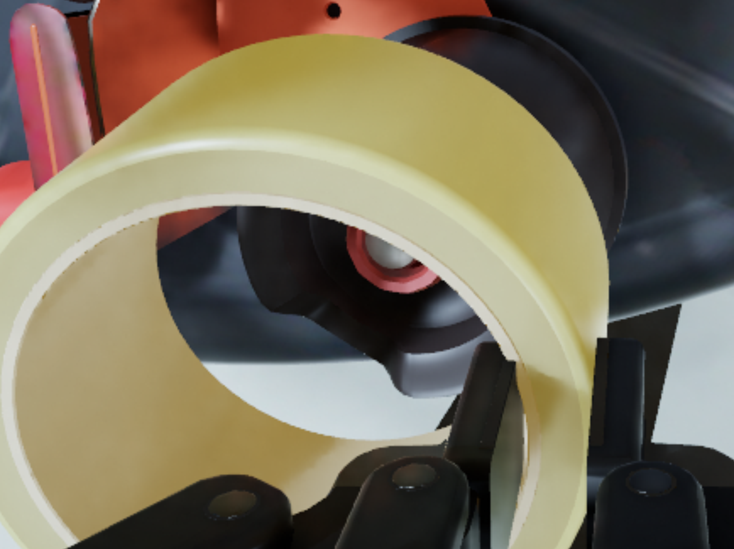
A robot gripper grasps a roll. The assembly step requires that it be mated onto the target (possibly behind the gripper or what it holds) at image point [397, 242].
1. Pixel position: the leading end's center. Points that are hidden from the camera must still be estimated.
(354, 275)
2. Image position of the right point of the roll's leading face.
(608, 272)
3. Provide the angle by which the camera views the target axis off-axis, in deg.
27°
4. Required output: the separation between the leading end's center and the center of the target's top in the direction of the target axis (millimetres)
12.5 mm
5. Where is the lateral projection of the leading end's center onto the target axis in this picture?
(374, 262)
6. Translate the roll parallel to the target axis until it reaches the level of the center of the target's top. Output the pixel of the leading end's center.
(378, 254)
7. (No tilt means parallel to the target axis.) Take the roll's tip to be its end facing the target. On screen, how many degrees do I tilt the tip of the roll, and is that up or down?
9°, down
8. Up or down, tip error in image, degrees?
Up 9°
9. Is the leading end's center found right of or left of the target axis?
Left
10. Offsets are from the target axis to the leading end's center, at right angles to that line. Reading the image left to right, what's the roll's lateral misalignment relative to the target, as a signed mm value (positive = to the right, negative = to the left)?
-4.1 mm
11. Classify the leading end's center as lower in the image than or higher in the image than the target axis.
Lower
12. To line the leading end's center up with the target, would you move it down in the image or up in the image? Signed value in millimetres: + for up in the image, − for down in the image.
+2.8
